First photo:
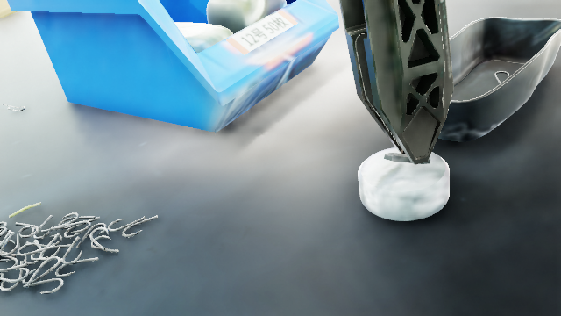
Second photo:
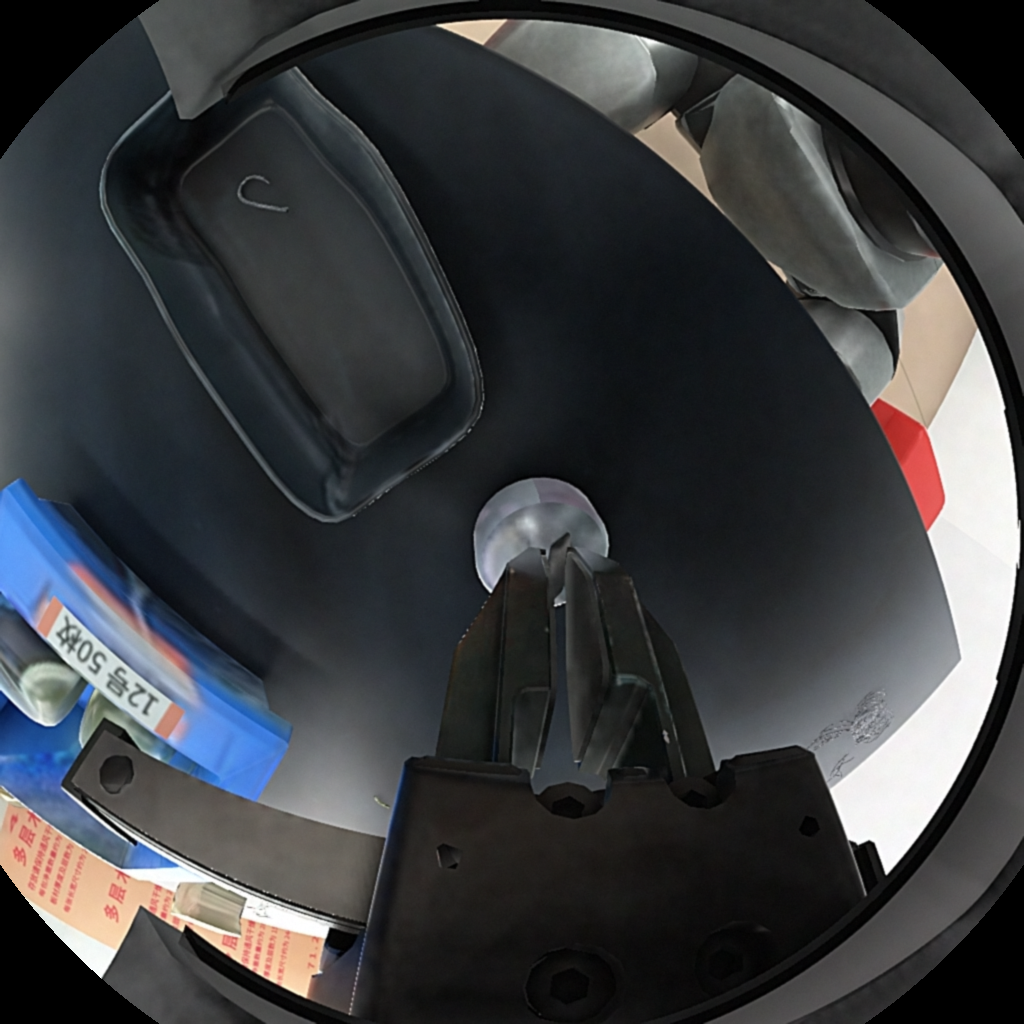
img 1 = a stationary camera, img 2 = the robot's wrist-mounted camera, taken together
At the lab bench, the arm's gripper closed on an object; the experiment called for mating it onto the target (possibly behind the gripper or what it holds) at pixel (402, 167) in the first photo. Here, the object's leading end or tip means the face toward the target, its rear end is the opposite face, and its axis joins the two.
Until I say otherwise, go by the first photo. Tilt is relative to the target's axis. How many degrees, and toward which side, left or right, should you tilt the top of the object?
14 degrees, left
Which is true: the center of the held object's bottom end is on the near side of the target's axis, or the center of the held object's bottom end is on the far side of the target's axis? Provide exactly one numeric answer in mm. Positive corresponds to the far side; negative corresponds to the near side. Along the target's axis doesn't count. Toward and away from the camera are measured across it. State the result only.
-2.0
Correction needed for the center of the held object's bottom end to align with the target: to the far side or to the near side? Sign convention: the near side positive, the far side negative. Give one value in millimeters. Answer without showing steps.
-2.0
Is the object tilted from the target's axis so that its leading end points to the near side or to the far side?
Near side
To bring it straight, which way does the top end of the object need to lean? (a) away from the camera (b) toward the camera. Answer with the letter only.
b
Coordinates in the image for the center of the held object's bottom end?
(406, 160)
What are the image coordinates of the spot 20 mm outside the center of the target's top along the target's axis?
(400, 124)
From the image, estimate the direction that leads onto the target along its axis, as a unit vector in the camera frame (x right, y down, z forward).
[0.17, 0.85, 0.50]
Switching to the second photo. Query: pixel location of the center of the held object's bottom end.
(557, 566)
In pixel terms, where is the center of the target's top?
(544, 559)
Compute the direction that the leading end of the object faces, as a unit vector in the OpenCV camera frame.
[0.02, -0.13, 0.99]
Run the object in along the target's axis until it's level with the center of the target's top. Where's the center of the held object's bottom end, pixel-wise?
(554, 556)
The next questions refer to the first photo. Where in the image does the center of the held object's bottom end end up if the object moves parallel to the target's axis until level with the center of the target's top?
(406, 170)
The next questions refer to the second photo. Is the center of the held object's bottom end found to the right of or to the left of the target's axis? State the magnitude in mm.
2.6 mm right
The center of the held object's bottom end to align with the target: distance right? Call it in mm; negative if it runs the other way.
-2.6
